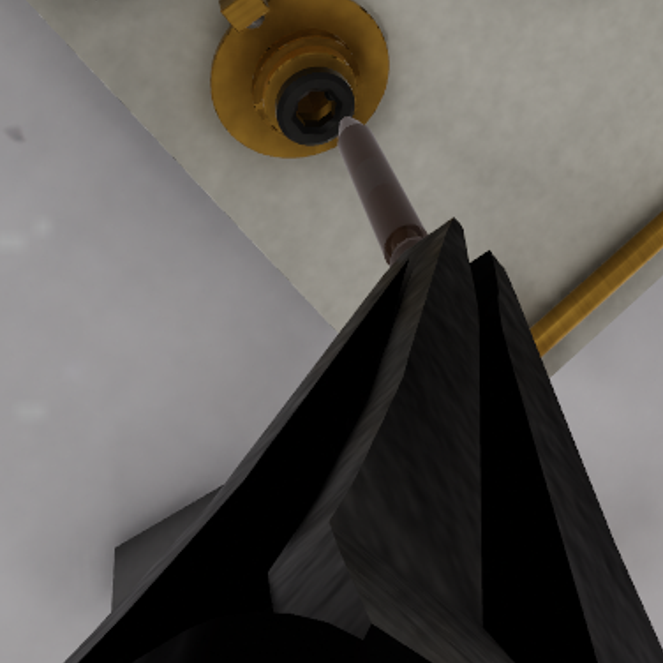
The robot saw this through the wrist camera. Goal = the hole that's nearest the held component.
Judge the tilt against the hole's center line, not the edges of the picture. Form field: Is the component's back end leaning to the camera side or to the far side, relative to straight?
The back end leans 5° to the camera side.

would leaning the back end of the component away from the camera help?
yes

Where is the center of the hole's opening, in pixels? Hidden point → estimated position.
(317, 111)

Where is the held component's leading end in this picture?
(347, 123)

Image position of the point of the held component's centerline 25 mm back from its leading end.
(368, 167)

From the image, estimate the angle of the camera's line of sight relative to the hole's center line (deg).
26

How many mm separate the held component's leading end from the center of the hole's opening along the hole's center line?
9.2 mm

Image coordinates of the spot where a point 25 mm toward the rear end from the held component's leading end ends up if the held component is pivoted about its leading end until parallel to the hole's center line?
(371, 178)

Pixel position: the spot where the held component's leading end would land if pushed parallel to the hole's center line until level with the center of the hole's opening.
(339, 106)

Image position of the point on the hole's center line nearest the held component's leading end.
(323, 128)
